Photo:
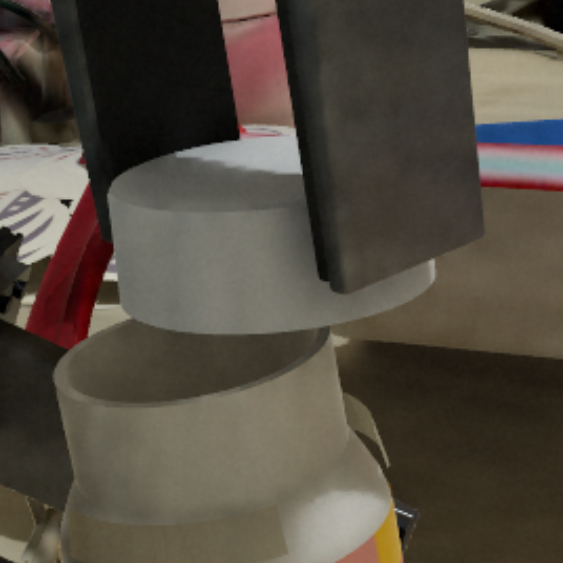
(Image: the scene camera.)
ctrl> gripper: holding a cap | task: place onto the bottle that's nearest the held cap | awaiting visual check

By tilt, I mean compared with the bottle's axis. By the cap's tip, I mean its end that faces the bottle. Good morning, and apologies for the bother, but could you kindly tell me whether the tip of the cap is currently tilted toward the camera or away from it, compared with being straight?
Toward

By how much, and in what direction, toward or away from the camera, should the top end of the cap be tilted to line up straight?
2° toward the camera

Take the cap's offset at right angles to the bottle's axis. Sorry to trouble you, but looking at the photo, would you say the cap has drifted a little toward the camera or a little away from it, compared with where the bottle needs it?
away

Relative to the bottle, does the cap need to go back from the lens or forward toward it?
Forward toward the lens, 5.1 mm.

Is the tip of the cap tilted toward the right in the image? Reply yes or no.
no

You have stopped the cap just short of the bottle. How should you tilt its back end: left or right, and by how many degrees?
Left, 5°

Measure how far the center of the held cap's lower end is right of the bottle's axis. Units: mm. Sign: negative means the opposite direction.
16.1

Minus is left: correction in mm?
-16.1 mm

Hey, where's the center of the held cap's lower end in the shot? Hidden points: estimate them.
(276, 284)

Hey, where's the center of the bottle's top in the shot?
(190, 348)

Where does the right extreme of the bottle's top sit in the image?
(330, 321)

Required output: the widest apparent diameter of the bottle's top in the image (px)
282

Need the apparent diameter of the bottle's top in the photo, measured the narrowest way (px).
97

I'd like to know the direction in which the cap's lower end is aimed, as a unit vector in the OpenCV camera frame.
[0.11, 0.96, 0.24]

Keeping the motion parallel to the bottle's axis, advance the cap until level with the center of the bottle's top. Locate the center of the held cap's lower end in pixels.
(283, 319)

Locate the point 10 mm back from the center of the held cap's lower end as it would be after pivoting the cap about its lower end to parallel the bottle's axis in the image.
(265, 227)
